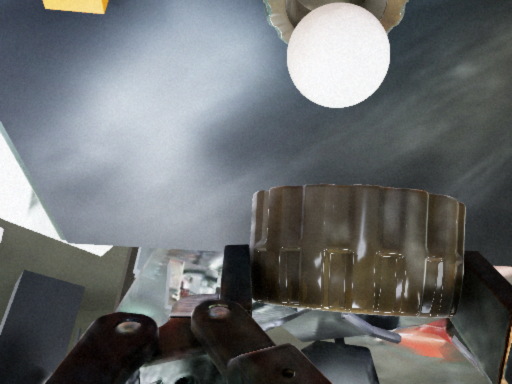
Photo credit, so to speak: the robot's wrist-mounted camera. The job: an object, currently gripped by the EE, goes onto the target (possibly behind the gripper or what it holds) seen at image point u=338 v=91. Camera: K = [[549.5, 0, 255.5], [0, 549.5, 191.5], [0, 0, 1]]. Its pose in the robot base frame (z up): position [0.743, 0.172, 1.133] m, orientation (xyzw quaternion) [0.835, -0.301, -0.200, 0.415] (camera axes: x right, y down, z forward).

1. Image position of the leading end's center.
(355, 201)
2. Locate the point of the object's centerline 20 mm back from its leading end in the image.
(352, 268)
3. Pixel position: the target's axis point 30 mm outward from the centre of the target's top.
(338, 158)
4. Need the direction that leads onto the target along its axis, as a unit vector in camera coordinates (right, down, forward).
[0.08, -0.81, 0.57]
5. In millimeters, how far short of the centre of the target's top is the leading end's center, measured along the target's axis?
46.6 mm
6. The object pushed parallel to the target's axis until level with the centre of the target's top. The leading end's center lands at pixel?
(352, 90)
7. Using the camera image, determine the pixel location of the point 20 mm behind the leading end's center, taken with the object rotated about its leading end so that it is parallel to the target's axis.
(356, 260)
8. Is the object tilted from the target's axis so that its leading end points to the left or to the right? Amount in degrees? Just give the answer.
3° right
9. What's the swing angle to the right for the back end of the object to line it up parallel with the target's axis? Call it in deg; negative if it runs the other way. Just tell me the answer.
3
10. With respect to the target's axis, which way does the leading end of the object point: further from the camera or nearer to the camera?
Nearer
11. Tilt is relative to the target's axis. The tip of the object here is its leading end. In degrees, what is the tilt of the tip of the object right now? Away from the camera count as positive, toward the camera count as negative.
-26°
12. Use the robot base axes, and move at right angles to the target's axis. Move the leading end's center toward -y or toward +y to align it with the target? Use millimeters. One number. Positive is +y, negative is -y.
2.6
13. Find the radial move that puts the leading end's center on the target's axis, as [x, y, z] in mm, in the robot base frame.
[-4.3, 2.6, 0.0]
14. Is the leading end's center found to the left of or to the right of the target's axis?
Right
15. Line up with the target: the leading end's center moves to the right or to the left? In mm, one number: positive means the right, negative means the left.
-5.0
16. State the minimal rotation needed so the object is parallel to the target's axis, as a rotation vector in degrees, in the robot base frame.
[-19, 17, 0]
